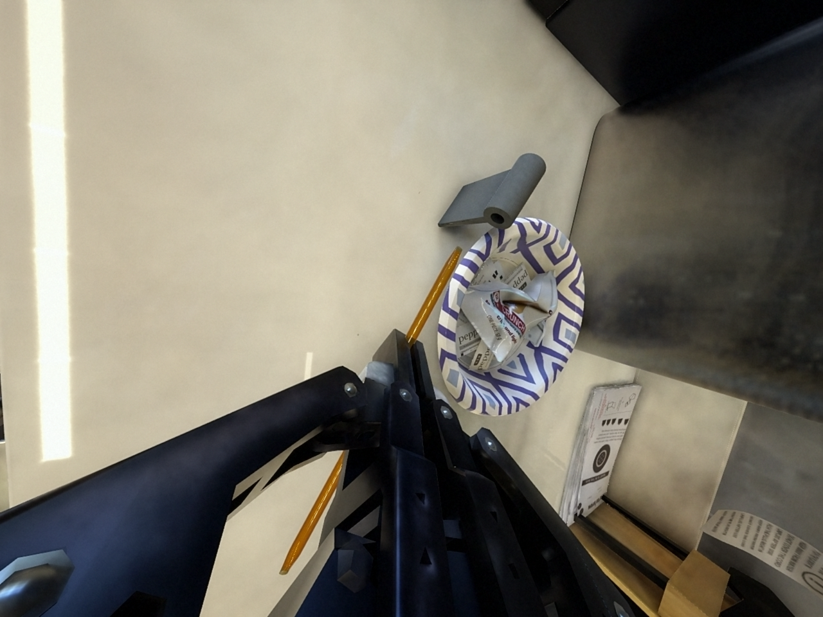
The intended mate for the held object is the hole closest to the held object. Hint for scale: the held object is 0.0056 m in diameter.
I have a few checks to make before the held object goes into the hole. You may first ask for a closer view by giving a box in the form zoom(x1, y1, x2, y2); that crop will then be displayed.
zoom(390, 140, 570, 320)
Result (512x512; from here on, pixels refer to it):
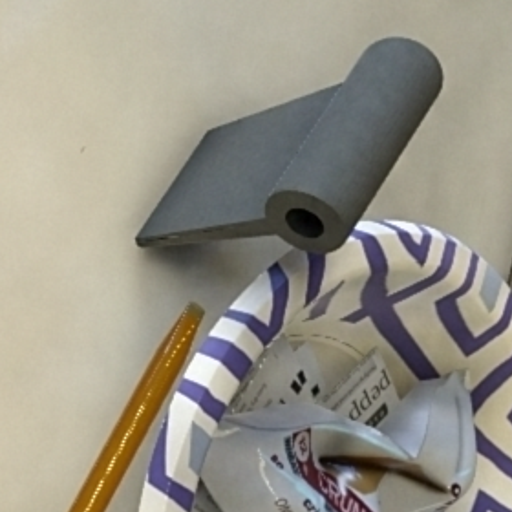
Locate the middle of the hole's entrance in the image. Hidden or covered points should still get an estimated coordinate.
(304, 223)
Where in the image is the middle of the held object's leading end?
(197, 306)
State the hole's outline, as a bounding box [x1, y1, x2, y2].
[285, 207, 324, 238]
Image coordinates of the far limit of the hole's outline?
(297, 233)
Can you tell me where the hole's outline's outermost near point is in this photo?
(312, 212)
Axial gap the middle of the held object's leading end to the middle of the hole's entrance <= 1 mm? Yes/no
No
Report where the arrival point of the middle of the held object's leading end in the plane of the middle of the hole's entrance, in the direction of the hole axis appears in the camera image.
(277, 184)
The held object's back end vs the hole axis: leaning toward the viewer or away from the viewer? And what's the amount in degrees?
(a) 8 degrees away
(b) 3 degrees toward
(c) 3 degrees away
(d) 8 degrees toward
c
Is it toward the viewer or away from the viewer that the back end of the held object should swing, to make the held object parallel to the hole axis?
Toward
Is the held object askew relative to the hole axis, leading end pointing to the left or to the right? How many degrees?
Left, 4 degrees
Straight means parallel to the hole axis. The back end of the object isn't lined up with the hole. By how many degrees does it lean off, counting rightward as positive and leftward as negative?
+4°
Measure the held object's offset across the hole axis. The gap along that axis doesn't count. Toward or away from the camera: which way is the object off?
Toward the camera
